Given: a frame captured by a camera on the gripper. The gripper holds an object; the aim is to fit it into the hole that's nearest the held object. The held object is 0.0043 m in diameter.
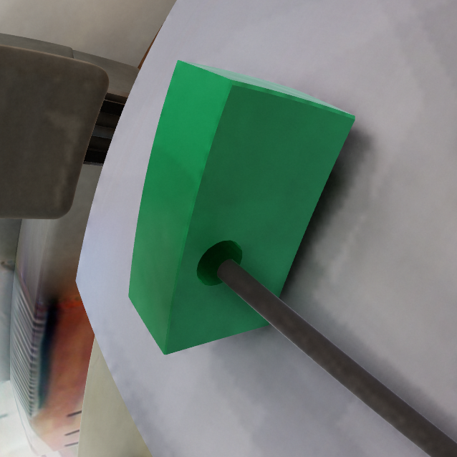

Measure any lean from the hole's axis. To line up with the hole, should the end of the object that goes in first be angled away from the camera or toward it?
away
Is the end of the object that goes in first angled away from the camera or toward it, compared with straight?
toward
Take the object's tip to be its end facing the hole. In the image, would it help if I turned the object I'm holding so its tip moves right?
Yes
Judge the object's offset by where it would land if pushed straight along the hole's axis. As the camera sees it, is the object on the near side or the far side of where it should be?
the far side
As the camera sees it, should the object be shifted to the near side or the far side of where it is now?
the near side
